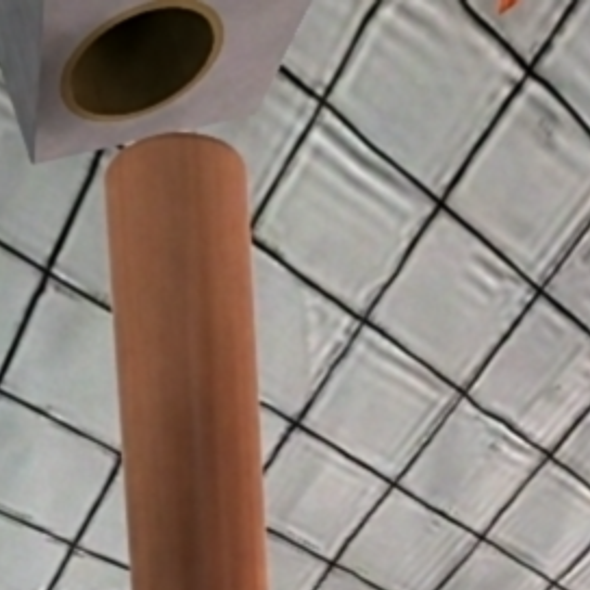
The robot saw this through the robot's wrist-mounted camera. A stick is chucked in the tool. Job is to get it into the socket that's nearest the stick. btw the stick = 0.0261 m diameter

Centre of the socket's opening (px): [141, 66]
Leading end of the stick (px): [174, 173]
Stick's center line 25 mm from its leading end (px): [183, 316]
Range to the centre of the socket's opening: 18.1 cm
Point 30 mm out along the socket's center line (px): [193, 237]
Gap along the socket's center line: 20.2 mm
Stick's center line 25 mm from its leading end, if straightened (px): [216, 314]
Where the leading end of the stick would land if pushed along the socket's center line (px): [138, 53]
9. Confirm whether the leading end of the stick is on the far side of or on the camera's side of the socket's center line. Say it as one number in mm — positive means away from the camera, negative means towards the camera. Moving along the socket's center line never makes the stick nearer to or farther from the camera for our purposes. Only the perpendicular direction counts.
-3.8
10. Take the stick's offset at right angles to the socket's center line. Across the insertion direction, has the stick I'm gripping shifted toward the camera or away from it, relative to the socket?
It has shifted toward the camera.
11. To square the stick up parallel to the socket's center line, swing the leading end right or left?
Left
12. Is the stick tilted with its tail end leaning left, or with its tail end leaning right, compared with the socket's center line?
Left
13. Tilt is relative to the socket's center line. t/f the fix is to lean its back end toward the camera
false
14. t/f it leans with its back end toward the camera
true
